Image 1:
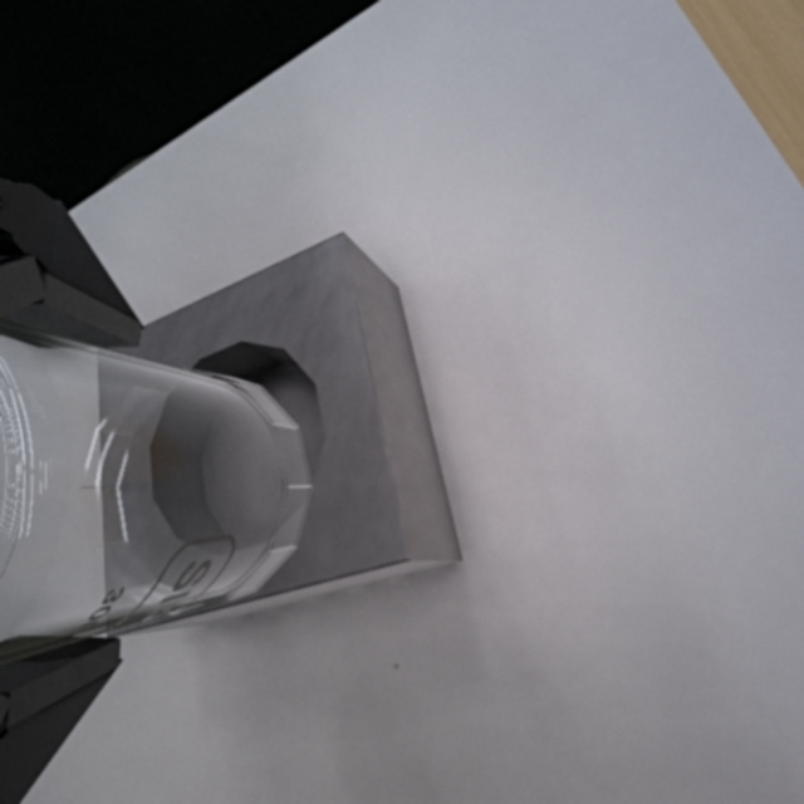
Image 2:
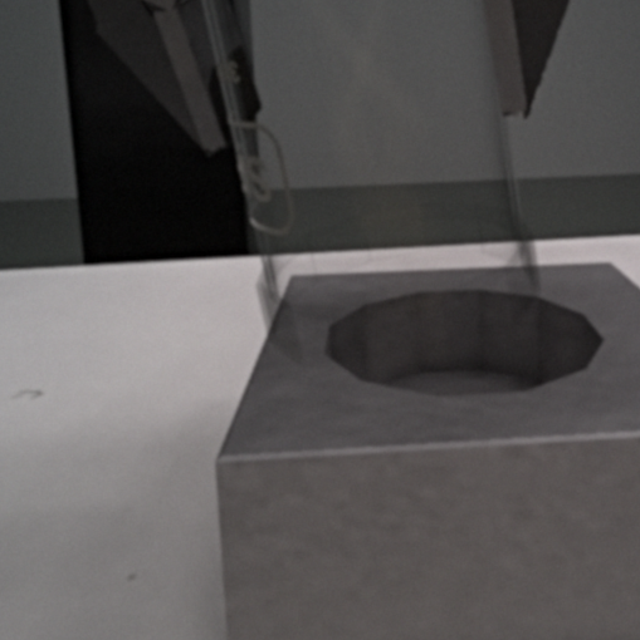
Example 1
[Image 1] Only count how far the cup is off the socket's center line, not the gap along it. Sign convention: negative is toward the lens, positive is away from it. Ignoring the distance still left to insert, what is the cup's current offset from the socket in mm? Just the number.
-3.0
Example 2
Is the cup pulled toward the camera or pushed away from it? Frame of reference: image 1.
pulled
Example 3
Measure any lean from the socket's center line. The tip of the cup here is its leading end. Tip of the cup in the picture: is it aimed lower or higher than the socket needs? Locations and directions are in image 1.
higher
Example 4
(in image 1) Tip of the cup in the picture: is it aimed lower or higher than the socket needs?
higher
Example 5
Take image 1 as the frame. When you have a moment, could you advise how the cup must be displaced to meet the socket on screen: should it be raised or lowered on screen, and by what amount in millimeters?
Raised, 16.0 mm
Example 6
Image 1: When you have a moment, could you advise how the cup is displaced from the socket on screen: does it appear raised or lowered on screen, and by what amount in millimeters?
Lowered, 16.0 mm
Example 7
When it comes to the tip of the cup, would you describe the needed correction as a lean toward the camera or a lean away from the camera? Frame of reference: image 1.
Toward
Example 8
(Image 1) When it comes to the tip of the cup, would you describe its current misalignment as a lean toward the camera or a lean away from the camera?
Away
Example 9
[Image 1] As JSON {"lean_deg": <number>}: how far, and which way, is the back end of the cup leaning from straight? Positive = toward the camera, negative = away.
{"lean_deg": 8}
